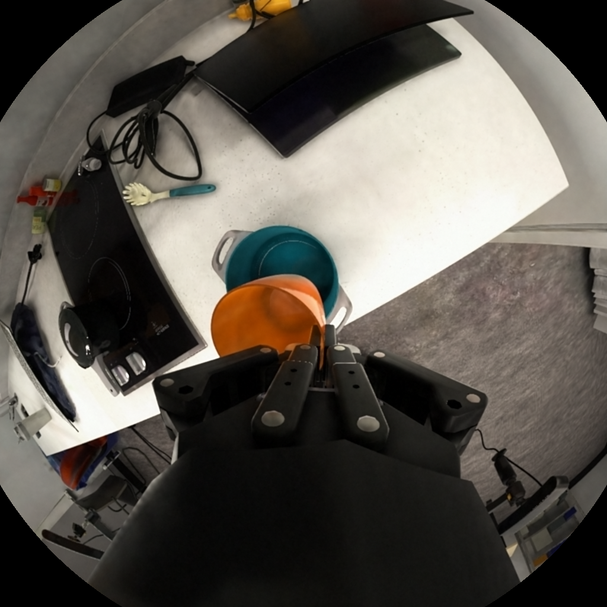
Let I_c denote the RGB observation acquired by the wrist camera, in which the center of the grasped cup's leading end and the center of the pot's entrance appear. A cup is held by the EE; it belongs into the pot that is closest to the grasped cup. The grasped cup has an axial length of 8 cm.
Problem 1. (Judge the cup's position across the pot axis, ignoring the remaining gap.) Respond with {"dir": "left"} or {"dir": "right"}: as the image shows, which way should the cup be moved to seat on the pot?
{"dir": "left"}
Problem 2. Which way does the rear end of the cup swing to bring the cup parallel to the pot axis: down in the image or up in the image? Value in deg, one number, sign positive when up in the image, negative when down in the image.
7
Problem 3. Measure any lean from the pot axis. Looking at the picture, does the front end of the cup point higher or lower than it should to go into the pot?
higher
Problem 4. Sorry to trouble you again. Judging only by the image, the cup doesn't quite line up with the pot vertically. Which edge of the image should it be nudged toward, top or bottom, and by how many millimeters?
Top, 12.2 mm
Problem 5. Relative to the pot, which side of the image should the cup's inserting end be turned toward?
Left
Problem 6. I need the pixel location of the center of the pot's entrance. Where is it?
(279, 284)
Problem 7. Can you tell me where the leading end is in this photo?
(293, 300)
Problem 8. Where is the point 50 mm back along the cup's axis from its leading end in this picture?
(277, 323)
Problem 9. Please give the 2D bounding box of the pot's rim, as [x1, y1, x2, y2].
[227, 227, 336, 338]
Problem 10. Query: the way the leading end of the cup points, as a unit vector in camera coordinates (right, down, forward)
[0.21, -0.35, 0.91]
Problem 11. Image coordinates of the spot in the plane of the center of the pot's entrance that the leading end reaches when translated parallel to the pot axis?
(295, 297)
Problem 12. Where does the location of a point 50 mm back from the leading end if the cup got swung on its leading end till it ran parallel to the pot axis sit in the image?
(282, 316)
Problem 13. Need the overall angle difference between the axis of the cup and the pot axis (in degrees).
9°
